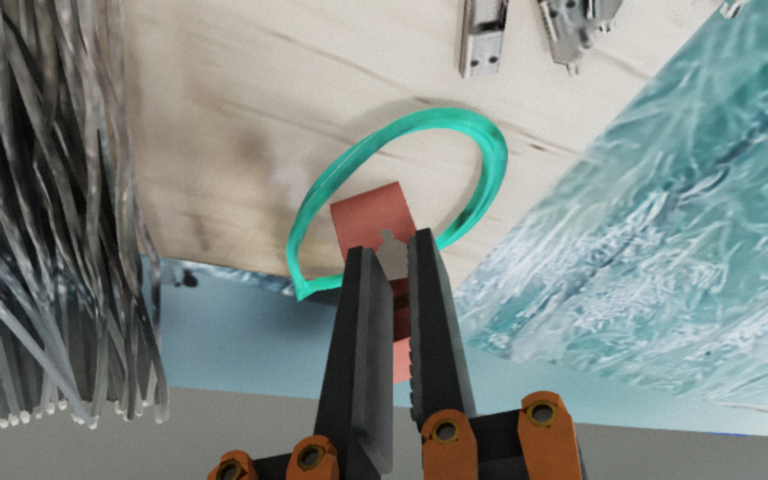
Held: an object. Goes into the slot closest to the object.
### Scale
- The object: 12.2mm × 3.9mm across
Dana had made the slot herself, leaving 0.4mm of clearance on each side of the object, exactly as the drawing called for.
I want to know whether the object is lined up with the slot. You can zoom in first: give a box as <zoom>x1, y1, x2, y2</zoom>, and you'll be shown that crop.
<zoom>330, 210, 470, 350</zoom>
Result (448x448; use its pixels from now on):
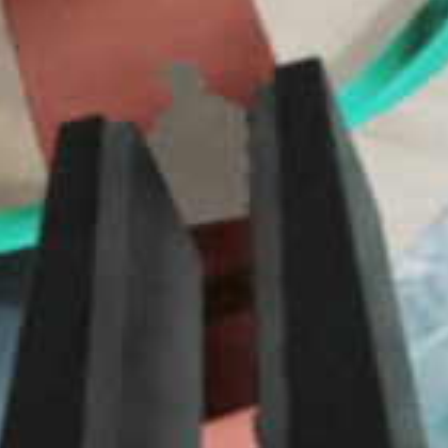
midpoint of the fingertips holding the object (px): [221, 192]
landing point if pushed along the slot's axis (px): [262, 298]
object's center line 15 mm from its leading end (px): [187, 108]
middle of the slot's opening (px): [236, 290]
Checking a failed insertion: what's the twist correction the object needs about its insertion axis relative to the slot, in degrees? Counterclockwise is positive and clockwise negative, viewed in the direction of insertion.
17°
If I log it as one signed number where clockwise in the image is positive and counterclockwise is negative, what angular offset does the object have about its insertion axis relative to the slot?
17°
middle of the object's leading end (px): [238, 228]
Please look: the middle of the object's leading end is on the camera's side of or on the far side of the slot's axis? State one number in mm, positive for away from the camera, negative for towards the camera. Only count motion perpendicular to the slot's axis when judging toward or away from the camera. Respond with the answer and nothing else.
-2.0
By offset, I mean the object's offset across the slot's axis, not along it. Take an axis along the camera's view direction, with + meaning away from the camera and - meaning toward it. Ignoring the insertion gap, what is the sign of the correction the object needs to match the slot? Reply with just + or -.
+
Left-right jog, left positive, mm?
2.3 mm
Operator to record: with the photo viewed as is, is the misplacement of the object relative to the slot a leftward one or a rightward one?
Rightward
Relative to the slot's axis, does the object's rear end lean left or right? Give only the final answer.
left
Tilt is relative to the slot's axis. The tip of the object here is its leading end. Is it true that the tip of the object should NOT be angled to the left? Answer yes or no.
no
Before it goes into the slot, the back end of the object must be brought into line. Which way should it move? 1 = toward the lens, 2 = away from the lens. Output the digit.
1
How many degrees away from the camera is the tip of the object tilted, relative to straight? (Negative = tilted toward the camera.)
-18°
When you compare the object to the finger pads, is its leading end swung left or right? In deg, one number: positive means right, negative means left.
0
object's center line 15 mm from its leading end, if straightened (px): [206, 139]
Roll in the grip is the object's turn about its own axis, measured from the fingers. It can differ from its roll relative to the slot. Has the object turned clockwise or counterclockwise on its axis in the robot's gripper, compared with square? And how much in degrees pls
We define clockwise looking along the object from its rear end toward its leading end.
clockwise, 6°
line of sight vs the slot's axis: 33°
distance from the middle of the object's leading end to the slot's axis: 3.0 mm
